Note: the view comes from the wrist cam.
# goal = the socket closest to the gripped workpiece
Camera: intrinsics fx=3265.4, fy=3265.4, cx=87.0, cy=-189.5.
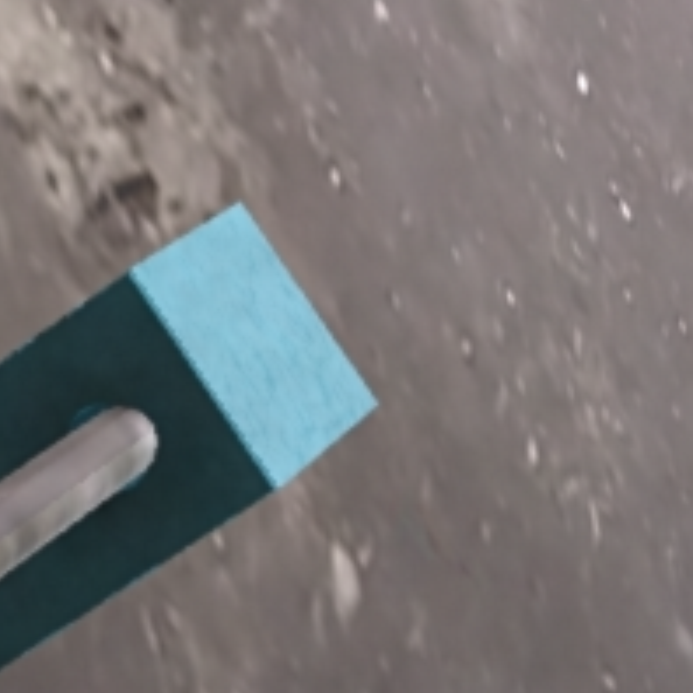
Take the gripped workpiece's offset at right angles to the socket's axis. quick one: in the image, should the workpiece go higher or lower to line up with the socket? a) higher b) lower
b
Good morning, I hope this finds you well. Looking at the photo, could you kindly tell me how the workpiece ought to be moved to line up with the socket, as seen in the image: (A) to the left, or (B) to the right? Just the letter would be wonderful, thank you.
A
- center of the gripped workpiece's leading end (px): (132, 434)
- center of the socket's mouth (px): (107, 447)
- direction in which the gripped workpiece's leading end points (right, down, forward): [0.41, -0.13, 0.90]
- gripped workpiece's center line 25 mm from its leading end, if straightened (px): (32, 506)
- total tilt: 1 degree
